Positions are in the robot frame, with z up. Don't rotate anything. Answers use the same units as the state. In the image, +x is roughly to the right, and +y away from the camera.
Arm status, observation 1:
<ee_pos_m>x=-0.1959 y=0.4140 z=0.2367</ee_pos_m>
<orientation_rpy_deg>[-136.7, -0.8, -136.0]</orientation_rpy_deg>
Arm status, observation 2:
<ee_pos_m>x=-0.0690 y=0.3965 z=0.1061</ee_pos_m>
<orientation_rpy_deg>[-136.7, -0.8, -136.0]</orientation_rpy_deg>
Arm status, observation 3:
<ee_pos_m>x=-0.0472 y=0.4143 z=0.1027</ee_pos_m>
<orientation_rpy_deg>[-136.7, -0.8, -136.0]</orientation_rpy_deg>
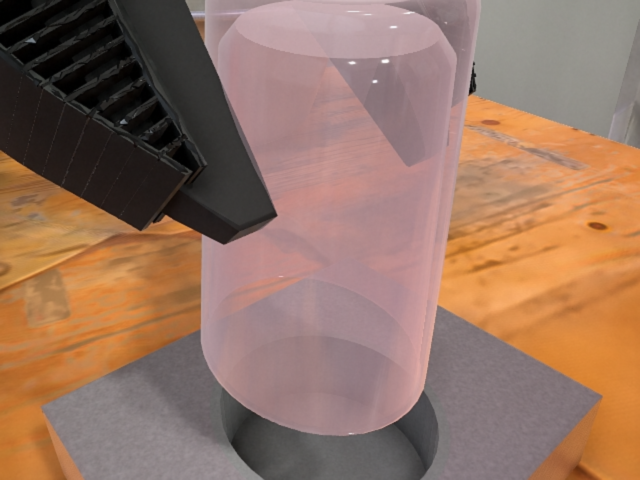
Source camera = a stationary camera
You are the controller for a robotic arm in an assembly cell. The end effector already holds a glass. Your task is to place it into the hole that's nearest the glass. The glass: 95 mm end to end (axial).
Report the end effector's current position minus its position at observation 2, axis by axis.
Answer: x=0.0218 y=0.0178 z=-0.0034
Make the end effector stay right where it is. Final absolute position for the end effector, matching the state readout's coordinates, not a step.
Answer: x=-0.0472 y=0.4143 z=0.1027
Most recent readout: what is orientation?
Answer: [-136.7, -0.8, -136.0]
